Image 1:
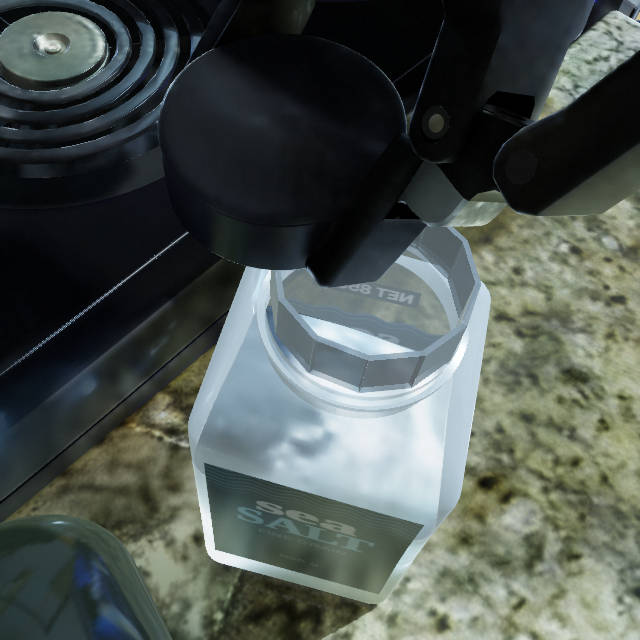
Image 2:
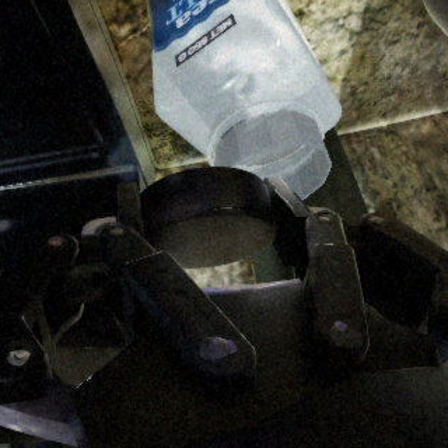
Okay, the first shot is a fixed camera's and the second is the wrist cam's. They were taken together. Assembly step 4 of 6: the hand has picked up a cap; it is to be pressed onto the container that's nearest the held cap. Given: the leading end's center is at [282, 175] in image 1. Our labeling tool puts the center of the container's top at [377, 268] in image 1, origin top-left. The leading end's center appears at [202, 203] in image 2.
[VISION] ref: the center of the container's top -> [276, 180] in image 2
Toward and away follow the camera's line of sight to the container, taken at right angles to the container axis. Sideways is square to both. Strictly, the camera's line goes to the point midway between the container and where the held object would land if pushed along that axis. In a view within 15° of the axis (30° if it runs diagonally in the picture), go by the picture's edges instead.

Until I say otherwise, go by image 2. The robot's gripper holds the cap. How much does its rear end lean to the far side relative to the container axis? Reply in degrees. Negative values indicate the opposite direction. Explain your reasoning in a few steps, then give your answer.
Leading end at [202, 203]
10 mm back along its center line: [205, 225]
If it were straight, that would be at [205, 224]
The difference has a component of 0.9 px to the far side
At about 1.22 px/mm, that's 0.9 / 1.22 = 0.7 mm
Its rear end leans asin(0.7 / 10) = 4° that way, so its leading end points to the near side
Final answer: 4
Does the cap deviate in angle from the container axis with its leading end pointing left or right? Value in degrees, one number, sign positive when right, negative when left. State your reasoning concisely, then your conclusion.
Leading end at [202, 203]
10 mm back along its center line: [205, 225]
If it were straight, that would be at [205, 224]
The difference has a component of 0.2 px left
At about 2.52 px/mm, that's 0.2 / 2.52 = 0.1 mm
Its rear end leans asin(0.1 / 10) = 1° that way, so its leading end points right
Final answer: 1
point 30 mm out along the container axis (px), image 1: [400, 182]
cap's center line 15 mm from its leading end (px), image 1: [282, 131]
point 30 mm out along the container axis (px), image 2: [292, 244]
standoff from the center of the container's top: 5.4 mm
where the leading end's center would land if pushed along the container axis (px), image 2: [201, 192]
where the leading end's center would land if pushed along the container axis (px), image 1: [281, 189]
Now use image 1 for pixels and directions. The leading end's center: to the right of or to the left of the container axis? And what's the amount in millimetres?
left, 25.9 mm
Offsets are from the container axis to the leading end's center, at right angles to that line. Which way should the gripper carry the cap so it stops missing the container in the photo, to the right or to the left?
It should carry it to the right.
